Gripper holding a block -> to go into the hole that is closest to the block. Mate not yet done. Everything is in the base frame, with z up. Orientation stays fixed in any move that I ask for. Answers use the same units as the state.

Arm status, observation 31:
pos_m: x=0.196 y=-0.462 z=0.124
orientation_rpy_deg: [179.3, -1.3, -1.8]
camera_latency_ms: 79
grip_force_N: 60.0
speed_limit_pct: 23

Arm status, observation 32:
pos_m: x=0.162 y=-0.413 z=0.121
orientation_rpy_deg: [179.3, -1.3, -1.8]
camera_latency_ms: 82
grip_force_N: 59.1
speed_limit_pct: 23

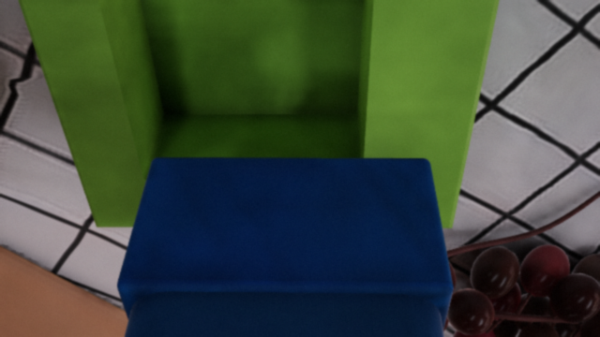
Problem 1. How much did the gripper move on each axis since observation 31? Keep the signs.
x=-0.034 y=0.049 z=-0.003
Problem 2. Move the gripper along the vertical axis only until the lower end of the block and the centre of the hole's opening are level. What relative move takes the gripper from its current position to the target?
x=0.000 y=0.000 z=-0.029
